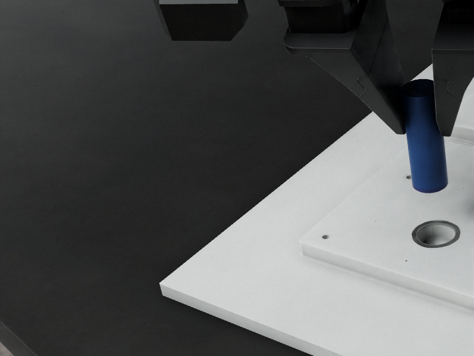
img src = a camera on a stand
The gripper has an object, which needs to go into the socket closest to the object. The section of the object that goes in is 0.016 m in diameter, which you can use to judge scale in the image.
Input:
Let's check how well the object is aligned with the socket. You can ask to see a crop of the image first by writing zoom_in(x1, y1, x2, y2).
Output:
zoom_in(254, 80, 474, 300)
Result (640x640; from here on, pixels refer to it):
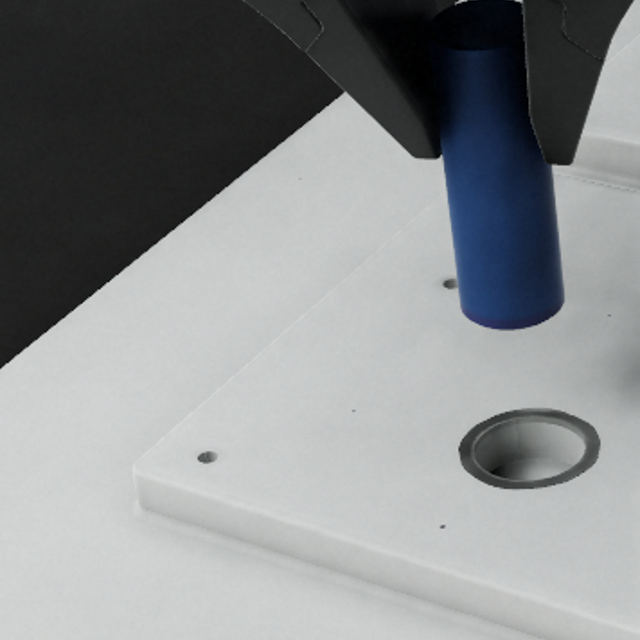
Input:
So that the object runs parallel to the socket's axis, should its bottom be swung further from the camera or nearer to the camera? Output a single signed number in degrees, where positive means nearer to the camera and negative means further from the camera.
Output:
+1.2
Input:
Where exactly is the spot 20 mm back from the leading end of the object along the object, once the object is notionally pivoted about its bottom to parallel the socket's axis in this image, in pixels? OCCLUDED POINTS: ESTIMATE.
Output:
(501, 191)
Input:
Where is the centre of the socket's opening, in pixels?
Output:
(529, 448)
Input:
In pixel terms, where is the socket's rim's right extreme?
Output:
(585, 444)
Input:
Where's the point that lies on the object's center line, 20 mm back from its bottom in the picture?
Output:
(501, 193)
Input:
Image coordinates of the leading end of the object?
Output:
(512, 303)
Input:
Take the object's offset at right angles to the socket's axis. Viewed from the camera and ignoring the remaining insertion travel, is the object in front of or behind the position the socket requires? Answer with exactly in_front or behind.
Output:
behind
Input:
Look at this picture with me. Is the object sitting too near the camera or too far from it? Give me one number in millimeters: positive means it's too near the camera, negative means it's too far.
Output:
-7.6 mm
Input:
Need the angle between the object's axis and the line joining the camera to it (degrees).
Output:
56.9
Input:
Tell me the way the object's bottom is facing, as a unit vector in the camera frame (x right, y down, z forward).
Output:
[0.18, 0.84, 0.52]
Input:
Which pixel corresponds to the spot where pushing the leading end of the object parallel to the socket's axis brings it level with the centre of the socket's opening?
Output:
(523, 421)
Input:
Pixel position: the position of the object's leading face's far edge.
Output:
(510, 275)
